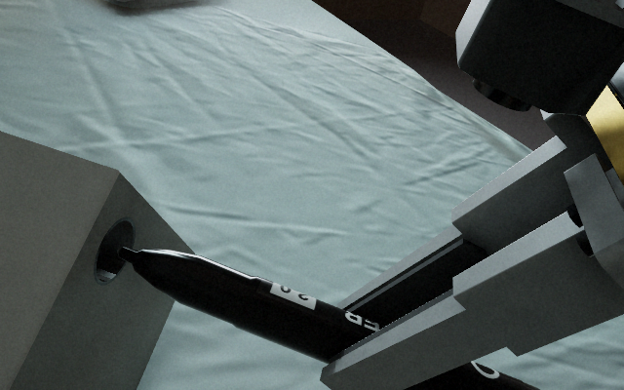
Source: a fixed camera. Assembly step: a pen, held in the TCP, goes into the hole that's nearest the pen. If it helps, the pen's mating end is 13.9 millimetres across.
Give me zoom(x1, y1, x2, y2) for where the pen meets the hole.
zoom(30, 110, 310, 390)
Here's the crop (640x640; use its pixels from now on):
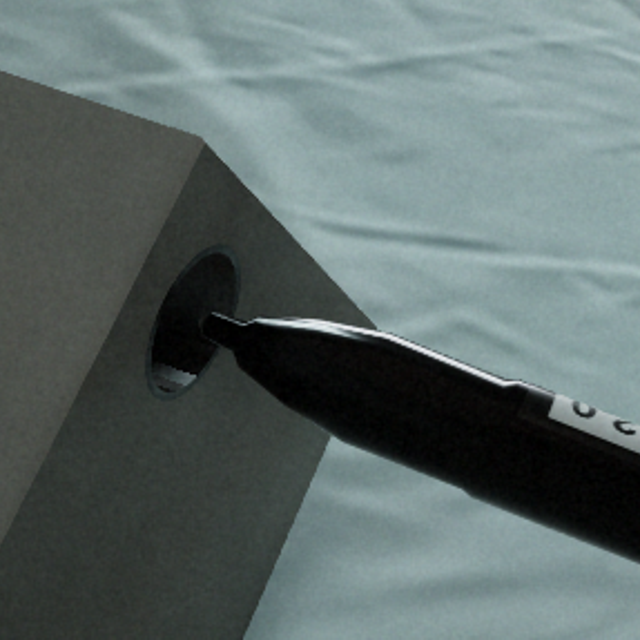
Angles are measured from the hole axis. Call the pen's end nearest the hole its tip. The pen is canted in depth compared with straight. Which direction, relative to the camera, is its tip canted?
Toward the camera
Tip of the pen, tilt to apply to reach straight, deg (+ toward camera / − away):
-10°
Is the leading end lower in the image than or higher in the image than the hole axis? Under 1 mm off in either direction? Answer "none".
none
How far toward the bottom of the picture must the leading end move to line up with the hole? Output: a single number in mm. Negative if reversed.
0.3
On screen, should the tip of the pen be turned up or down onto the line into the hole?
down
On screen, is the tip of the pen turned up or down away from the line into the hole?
up
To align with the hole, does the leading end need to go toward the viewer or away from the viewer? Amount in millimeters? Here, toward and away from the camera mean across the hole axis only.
0.2 mm away
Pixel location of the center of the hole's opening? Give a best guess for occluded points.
(195, 322)
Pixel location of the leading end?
(198, 320)
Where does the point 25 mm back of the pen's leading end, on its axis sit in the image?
(393, 397)
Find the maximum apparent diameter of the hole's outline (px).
151
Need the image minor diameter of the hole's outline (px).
65
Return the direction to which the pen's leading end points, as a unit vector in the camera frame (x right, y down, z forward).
[-0.93, -0.37, -0.02]
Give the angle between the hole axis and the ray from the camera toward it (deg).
65
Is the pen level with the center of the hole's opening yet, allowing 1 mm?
yes
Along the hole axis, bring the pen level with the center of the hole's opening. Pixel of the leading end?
(196, 319)
